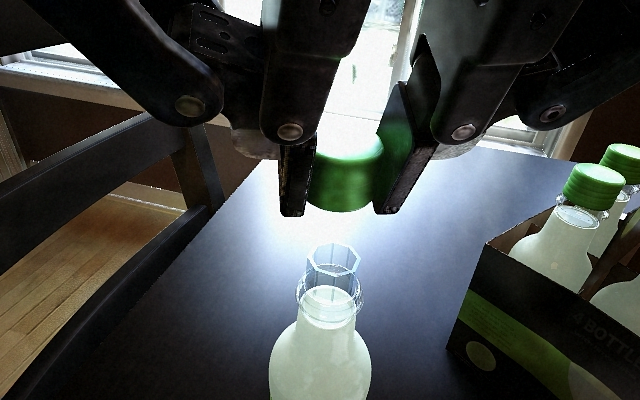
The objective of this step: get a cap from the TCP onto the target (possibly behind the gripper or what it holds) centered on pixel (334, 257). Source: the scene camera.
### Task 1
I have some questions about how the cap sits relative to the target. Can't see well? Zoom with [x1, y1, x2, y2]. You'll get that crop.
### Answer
[190, 50, 440, 300]
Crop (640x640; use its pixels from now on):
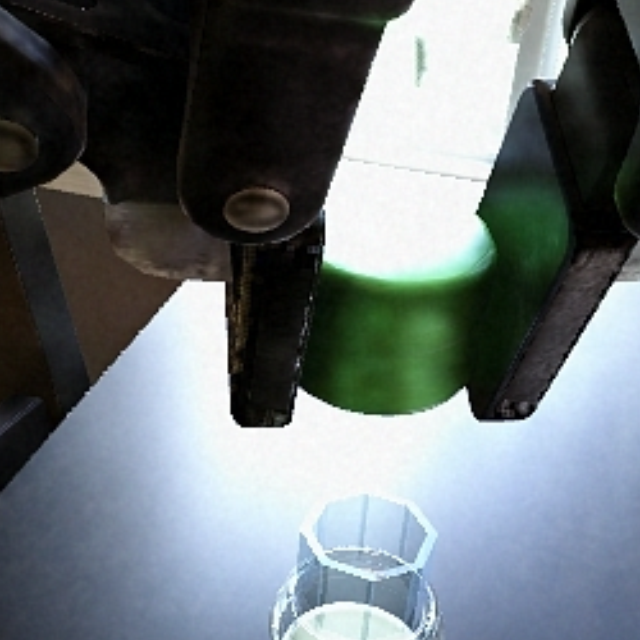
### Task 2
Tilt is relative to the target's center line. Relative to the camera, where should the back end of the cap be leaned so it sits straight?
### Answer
Away from the camera
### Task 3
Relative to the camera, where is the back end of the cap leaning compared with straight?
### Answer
Toward the camera
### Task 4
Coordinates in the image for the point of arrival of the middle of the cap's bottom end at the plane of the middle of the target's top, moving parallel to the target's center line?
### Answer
[350, 552]
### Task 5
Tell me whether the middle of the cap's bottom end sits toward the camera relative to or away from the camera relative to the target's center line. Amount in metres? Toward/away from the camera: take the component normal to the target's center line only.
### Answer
Toward, 0.005 m
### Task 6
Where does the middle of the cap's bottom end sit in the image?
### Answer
[374, 353]
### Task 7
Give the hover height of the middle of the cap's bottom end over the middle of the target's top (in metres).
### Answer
0.034 m
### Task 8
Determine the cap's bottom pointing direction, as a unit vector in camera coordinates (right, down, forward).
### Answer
[-0.09, 0.77, 0.63]
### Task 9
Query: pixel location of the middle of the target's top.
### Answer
[369, 531]
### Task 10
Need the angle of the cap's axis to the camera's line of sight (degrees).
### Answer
53.3°
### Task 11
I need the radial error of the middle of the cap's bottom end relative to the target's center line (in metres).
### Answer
0.005 m
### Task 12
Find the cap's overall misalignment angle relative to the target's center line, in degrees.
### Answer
5.6°
